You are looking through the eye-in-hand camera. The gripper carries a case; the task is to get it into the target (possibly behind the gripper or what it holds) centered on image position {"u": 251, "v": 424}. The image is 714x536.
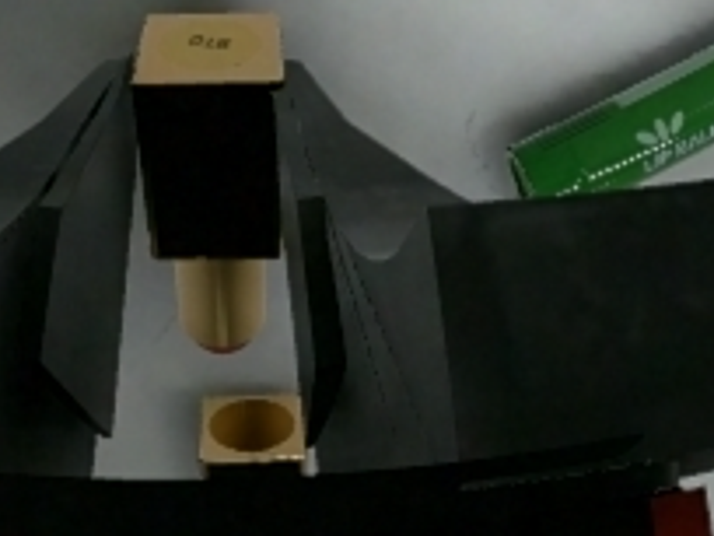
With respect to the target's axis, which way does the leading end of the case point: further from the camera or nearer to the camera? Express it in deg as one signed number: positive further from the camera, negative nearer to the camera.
15
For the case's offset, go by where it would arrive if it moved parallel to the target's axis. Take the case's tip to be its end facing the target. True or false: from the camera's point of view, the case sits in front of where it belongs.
True
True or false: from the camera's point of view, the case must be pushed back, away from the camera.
True
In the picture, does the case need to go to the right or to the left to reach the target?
It needs to go to the right.
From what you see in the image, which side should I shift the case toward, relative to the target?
The right
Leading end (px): (223, 333)
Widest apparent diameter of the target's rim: 87 px
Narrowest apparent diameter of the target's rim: 53 px
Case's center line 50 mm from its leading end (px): (213, 136)
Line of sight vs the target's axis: 50°
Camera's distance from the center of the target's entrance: 19.9 cm
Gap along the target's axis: 27 mm
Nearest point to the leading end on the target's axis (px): (247, 325)
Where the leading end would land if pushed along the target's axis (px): (229, 433)
